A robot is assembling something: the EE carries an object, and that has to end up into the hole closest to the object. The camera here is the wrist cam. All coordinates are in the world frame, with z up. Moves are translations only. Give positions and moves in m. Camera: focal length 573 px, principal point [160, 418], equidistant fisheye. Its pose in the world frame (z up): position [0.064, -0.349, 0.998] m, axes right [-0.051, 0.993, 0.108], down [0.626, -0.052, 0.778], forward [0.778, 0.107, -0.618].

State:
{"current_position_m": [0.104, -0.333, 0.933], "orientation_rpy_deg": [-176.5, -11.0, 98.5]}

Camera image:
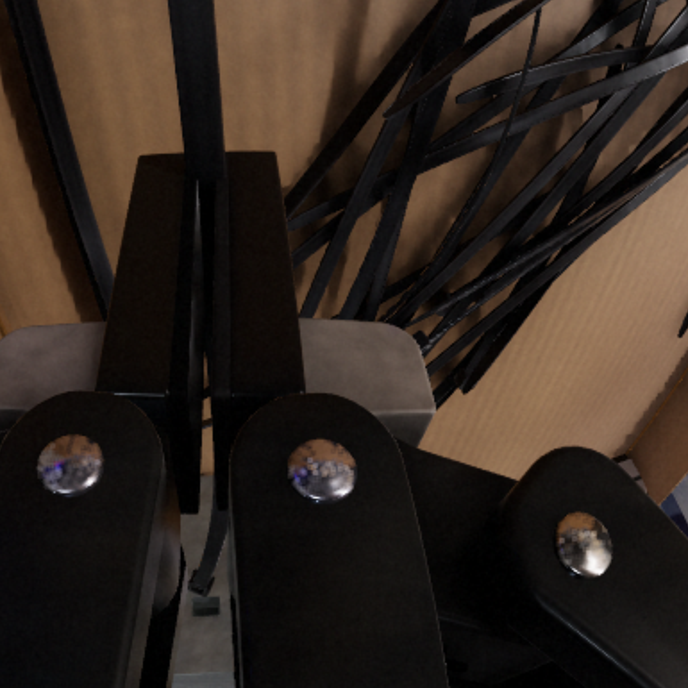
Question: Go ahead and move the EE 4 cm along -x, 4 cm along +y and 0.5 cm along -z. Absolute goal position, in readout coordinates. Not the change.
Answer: [0.064, -0.293, 0.928]
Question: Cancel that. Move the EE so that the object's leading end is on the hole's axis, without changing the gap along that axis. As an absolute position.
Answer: [0.104, -0.331, 0.931]
